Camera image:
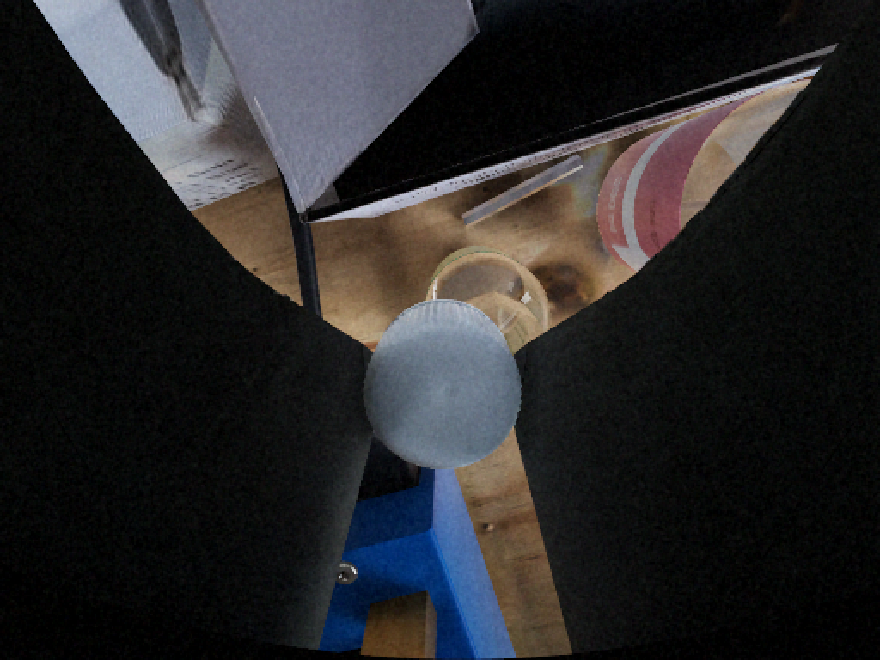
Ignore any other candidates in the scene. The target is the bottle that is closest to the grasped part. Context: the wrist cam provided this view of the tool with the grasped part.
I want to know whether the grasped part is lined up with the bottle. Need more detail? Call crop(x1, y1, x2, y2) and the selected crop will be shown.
crop(270, 200, 630, 560)
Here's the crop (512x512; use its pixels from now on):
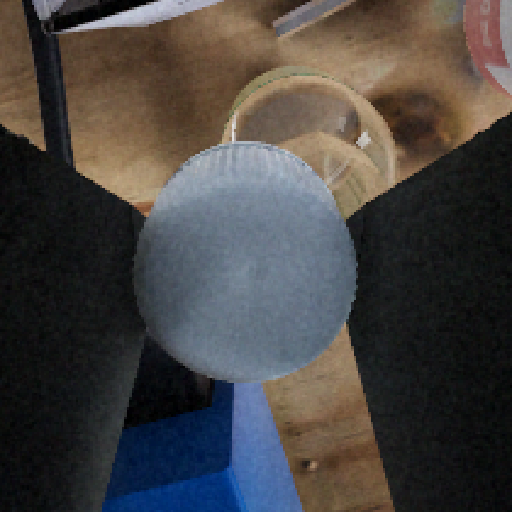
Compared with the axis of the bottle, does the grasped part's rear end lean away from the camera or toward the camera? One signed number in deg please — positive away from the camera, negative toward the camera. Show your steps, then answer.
If it were straight, the grasped part would be seen about 19° from end-on
It's seen about 17° from end-on
Its rear end leans 19 - 17 = 2° toward the camera, so its leading end points away from the camera
So: -2
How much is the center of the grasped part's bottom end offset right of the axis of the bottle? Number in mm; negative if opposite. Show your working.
Leading end at (244, 233), bottle at (323, 218)
Gap along the axis ≈ 10.0 mm
Pushed straight on, it lands at (245, 215)
Its miss has a component of 76.6 px left
Scale that way ≈ 5.4 px/mm
Offset = 76.6 / 5.4 = 14.2 mm
So: -14.2
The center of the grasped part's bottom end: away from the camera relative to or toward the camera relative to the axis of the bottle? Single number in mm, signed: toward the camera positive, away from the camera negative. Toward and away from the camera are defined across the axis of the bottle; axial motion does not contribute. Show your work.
Leading end at (244, 233), bottle at (323, 218)
Gap along the axis ≈ 10.0 mm
Pushed straight on, it lands at (245, 215)
Its miss has a component of 16.0 px toward the camera
Scale that way ≈ 5.16 px/mm
Offset = 16.0 / 5.16 = 3.1 mm
So: 3.1
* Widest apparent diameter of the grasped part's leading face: 186 px
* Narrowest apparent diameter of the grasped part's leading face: 177 px
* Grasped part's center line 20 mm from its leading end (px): (244, 275)
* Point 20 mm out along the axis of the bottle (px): (337, 257)
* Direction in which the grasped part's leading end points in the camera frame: [0.01, -0.22, 0.97]
